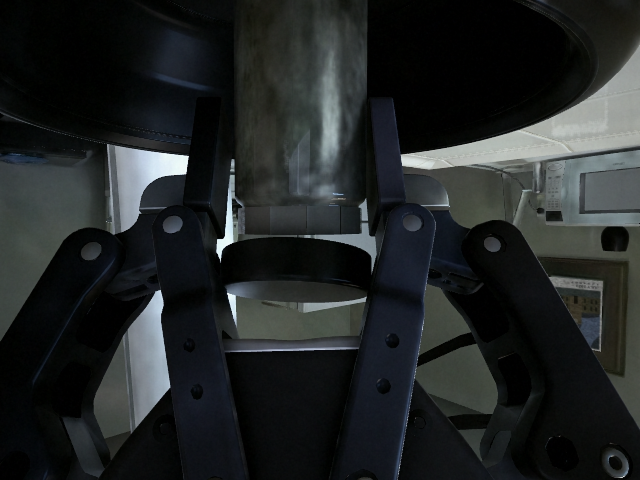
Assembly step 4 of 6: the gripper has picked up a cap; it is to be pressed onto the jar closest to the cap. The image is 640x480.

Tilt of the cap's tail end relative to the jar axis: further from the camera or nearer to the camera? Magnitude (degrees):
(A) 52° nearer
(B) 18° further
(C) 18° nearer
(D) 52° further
C

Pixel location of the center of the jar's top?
(300, 233)

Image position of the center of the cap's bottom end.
(297, 256)

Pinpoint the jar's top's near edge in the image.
(301, 235)

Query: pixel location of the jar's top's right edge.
(362, 233)

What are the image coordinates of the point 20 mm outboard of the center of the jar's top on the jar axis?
(301, 296)

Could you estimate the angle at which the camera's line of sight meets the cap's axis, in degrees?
77°

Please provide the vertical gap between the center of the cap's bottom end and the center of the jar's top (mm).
7 mm

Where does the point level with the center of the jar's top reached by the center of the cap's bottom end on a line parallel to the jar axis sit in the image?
(297, 233)

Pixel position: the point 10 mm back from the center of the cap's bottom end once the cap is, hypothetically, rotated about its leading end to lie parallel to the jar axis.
(297, 289)

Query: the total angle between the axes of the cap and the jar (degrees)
18°
